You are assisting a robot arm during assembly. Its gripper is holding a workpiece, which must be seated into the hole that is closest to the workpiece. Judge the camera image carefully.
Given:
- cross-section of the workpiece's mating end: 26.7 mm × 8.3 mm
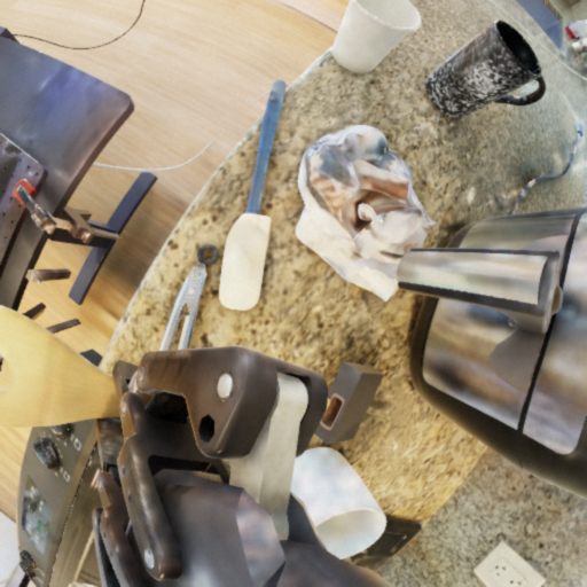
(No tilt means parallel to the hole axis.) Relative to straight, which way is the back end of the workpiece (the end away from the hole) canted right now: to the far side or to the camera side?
Camera side

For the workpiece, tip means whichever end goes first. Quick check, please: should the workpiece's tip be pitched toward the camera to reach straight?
Yes

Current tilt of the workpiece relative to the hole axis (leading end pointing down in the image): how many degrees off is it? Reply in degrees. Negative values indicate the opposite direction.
1

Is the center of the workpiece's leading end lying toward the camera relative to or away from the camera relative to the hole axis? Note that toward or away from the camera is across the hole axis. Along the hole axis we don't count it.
Toward

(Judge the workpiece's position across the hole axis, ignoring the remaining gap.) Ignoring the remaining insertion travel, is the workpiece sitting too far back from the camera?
No.
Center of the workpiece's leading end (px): [323, 409]
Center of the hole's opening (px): [331, 412]
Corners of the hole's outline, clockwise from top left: [333, 395], [343, 401], [330, 428], [321, 421]
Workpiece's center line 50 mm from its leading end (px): [291, 410]
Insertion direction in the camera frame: [0.69, 0.26, 0.68]
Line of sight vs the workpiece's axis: 32 degrees
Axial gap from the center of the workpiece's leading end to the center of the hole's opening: 17.2 mm
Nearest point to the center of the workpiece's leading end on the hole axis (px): [321, 412]
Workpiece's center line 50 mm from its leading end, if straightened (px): [287, 411]
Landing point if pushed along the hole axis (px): [333, 408]
